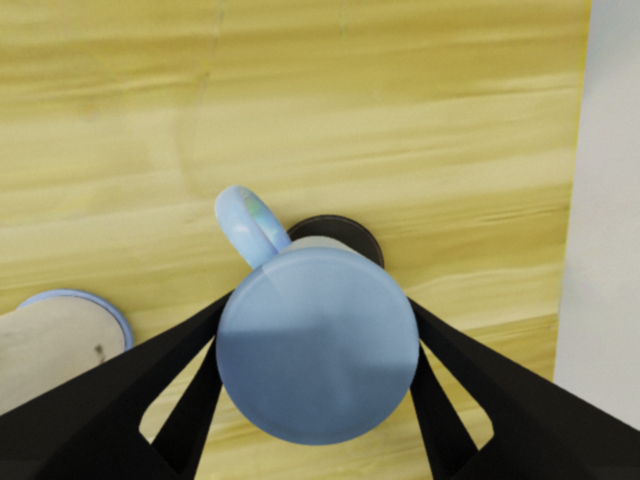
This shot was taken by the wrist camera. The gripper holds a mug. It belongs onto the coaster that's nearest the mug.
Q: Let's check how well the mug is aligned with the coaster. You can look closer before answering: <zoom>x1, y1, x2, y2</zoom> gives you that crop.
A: <zoom>140, 190, 420, 470</zoom>
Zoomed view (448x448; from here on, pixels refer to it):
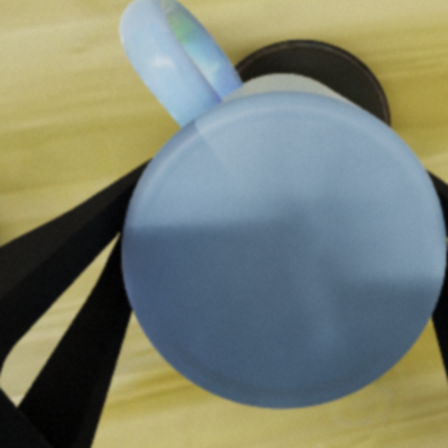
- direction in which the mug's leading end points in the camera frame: [-0.03, -0.06, 1.00]
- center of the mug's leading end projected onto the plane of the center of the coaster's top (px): (279, 135)
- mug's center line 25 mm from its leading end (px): (283, 168)

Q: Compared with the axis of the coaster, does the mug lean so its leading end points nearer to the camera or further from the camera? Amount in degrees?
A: 8° further

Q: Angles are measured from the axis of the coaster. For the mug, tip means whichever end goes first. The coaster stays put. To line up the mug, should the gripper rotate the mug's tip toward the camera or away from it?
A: Rotate the tip 8° toward the camera.

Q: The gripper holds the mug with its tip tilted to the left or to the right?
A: The tip is tilted to the right.
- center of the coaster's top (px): (300, 133)
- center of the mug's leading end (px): (282, 152)

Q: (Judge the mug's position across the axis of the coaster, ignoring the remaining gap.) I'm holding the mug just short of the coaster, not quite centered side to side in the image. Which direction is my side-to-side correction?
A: Rightward.

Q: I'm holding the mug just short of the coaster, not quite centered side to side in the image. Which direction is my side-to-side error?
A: Leftward.
